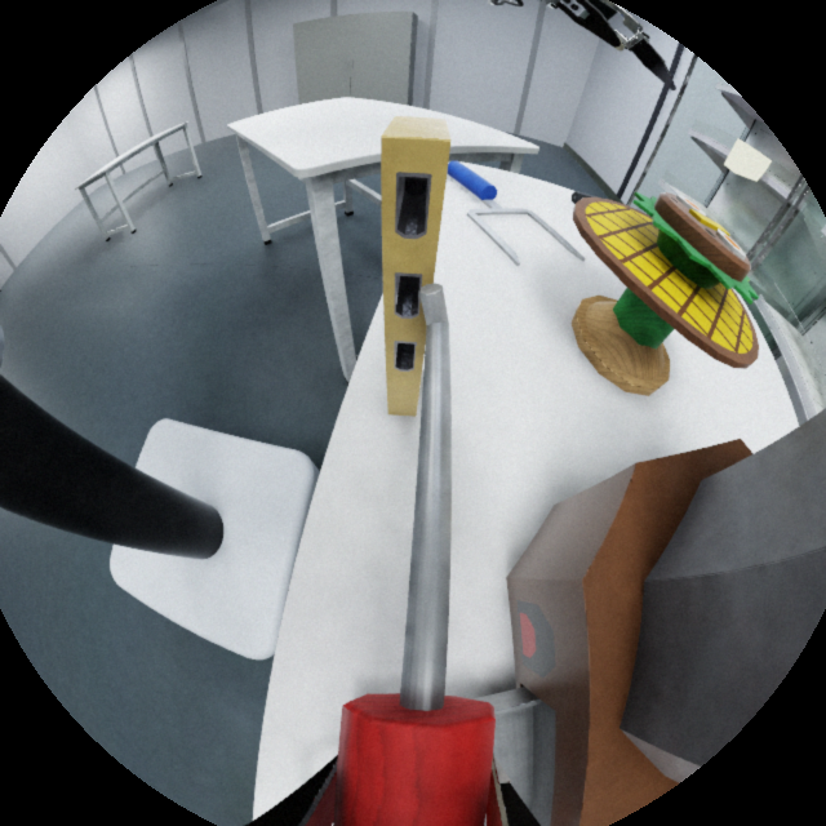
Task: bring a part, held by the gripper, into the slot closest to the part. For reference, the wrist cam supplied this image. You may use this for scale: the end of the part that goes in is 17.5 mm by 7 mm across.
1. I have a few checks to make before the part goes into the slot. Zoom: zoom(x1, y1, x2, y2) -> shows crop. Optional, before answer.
zoom(290, 240, 600, 550)
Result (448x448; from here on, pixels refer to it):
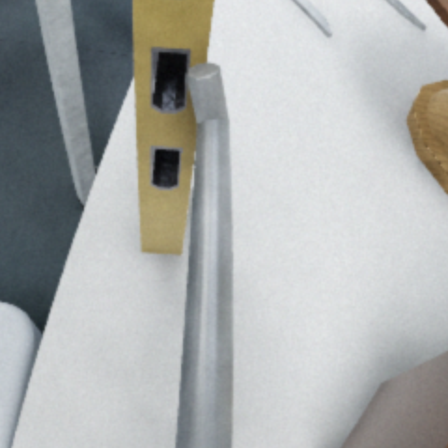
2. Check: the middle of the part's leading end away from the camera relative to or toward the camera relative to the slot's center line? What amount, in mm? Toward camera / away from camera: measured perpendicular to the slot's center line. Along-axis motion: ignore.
toward, 1 mm
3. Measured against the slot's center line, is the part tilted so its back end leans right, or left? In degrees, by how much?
left, 1 deg
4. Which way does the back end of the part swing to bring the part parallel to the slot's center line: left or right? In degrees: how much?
right, 1 deg
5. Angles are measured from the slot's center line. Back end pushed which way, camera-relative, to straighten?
Away from the camera.
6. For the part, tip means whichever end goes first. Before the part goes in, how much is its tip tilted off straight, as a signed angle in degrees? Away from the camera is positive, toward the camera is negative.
+12°
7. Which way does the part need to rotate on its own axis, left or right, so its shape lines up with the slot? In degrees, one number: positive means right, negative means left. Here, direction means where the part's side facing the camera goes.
+15
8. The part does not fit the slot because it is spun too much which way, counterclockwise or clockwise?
counterclockwise
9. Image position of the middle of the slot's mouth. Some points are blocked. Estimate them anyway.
[169, 82]
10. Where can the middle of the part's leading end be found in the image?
[210, 95]
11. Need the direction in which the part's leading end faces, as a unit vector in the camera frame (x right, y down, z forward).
[0.07, -0.77, 0.64]
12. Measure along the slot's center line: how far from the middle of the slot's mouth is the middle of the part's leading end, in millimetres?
5 mm
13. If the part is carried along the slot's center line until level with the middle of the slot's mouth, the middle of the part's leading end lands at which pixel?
[210, 82]
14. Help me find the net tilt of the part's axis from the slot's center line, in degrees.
12 deg
